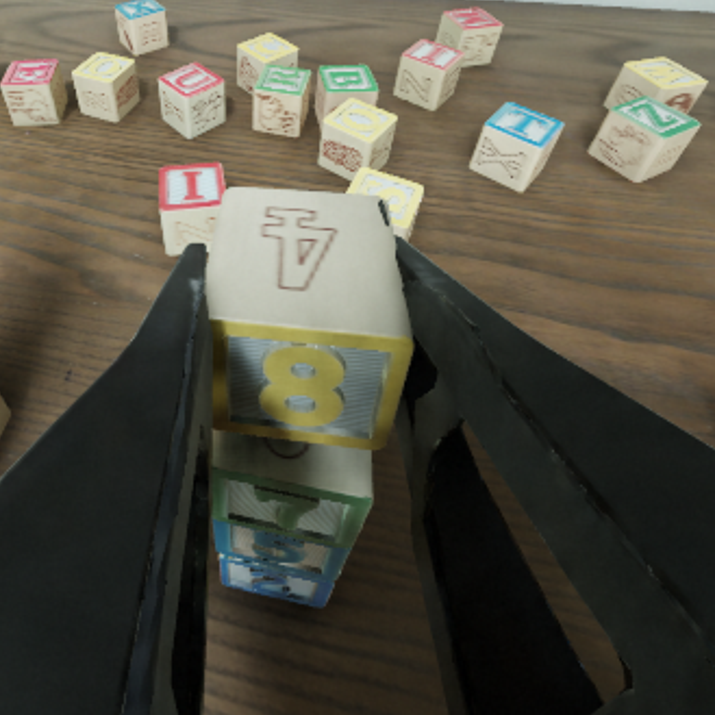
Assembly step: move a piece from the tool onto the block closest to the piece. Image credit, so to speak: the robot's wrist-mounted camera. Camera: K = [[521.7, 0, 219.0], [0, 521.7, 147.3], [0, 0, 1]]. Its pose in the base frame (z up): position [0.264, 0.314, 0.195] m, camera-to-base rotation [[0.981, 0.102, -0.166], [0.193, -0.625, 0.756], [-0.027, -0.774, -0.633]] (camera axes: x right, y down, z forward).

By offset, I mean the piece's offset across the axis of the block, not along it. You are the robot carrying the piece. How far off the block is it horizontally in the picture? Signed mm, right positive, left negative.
-0.8 mm
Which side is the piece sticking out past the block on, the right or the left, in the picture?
left
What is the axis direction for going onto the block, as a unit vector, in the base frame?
[0.00, 0.00, -1.00]
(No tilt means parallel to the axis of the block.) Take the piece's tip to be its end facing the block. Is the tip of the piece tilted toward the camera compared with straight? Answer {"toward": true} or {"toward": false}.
{"toward": true}
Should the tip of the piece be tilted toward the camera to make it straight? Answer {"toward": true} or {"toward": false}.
{"toward": false}
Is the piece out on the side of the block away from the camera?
Yes
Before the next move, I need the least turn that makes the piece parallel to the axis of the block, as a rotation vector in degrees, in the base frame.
[5, 2, 0]
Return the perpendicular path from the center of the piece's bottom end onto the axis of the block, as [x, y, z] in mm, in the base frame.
[0.7, -2.4, 0.0]
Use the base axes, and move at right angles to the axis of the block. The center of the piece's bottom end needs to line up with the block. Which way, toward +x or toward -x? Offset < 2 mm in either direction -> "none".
none
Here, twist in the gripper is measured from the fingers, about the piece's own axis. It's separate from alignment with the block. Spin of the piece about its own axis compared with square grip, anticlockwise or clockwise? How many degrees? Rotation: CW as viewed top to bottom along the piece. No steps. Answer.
8° clockwise
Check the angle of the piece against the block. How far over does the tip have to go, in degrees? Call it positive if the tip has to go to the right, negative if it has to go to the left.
-2°
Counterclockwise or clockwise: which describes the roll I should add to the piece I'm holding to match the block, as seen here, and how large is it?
Clockwise, 3°.
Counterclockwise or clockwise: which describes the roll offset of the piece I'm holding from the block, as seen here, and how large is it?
Counterclockwise, 3°.
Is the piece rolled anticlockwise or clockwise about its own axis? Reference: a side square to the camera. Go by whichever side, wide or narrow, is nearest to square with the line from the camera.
anticlockwise
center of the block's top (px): [294, 397]
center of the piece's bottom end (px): [295, 361]
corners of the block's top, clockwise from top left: [235, 318], [368, 340], [372, 501], [206, 466]
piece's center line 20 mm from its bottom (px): [300, 291]
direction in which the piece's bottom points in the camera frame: [0.04, 0.83, 0.56]
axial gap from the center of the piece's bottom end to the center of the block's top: 0.93 cm
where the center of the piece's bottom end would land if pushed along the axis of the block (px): [292, 385]
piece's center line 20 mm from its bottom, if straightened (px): [302, 299]
